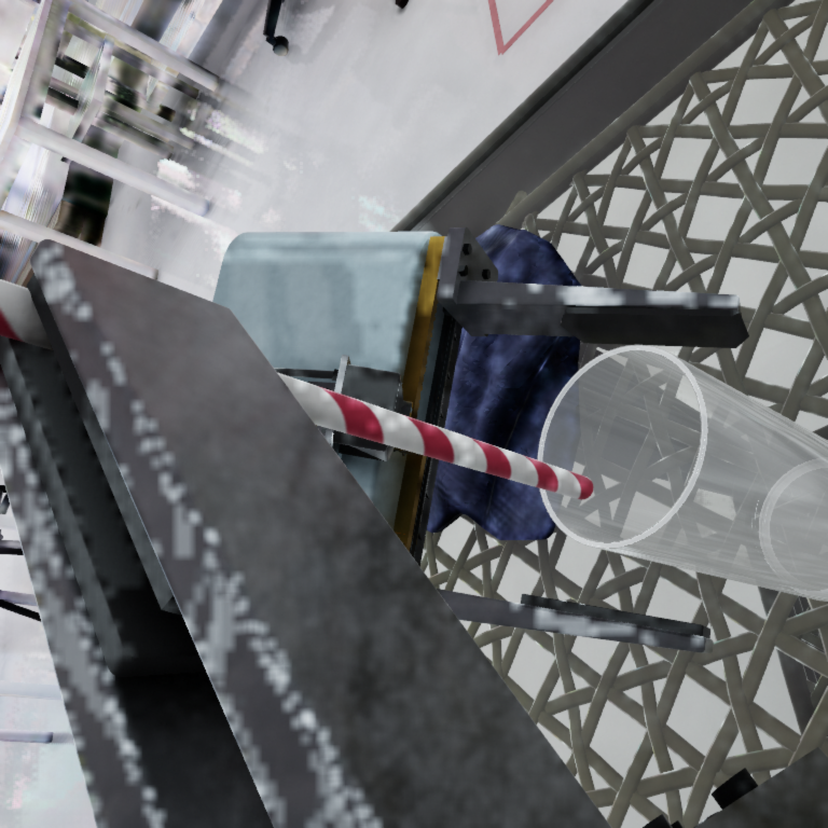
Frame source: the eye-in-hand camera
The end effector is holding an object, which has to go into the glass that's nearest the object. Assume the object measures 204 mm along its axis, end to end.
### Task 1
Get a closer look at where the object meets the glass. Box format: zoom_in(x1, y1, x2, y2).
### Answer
zoom_in(338, 230, 828, 720)
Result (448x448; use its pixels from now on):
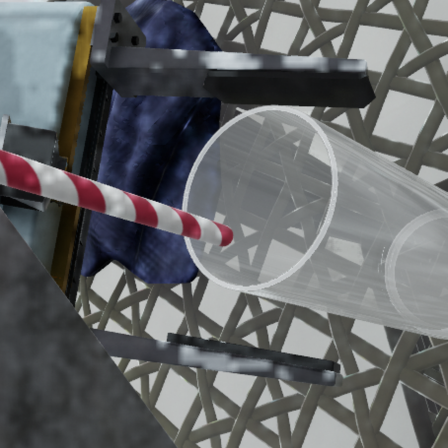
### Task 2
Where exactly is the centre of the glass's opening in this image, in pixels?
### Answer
(251, 195)
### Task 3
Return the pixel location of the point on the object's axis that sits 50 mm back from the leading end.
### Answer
(135, 208)
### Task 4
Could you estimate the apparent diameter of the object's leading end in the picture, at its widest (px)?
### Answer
22 px
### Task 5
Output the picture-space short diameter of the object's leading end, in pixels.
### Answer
20 px
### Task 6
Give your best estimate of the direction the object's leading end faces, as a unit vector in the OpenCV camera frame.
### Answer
[0.60, 0.21, 0.77]
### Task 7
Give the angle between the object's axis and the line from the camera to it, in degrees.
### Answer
27 degrees
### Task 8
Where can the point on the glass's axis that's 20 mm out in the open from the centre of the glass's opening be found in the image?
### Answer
(206, 178)
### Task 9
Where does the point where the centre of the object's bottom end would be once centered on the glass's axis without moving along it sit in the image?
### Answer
(244, 193)
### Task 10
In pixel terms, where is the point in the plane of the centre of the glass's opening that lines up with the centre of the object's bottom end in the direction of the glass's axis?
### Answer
(229, 238)
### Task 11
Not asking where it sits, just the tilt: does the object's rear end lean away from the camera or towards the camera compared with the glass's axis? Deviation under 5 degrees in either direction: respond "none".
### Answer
towards
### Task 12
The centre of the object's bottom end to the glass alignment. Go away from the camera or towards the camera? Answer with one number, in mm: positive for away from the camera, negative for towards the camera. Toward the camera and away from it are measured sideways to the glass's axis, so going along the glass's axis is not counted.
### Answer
-2.3
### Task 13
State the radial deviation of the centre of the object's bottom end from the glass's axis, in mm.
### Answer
14.4 mm
